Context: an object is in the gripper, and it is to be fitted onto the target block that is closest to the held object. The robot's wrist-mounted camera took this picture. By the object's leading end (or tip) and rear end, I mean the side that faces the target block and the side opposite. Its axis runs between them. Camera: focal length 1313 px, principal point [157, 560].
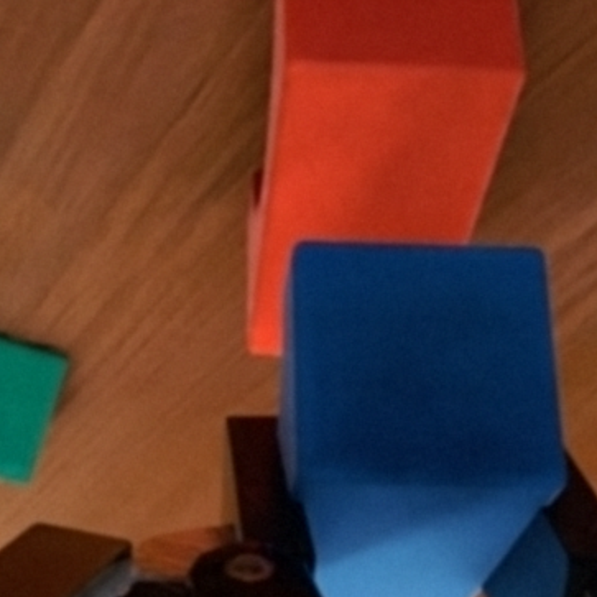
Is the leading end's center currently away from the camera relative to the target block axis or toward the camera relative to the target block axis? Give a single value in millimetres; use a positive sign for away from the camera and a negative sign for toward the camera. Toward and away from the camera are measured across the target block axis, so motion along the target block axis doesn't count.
-0.3
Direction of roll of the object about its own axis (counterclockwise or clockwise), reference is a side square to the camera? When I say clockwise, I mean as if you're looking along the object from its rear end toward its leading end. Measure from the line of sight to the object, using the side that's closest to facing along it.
Clockwise
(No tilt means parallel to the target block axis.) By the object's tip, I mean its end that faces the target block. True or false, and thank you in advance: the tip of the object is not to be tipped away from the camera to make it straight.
False
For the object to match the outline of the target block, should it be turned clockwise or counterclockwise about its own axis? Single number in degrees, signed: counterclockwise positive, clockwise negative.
+1
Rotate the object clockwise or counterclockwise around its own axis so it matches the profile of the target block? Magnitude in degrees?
Counterclockwise, 1°
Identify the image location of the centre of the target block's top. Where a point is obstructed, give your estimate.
[367, 236]
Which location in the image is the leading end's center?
[372, 366]
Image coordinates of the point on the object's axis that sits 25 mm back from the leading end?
[380, 542]
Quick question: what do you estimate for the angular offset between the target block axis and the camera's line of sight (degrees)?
50°
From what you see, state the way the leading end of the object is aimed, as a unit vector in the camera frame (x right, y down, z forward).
[0.02, -0.94, 0.34]
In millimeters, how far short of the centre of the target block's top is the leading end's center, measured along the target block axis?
22.4 mm
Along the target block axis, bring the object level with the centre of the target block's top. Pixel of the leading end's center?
[366, 235]
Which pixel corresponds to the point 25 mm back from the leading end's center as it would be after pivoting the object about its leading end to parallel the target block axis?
[380, 532]
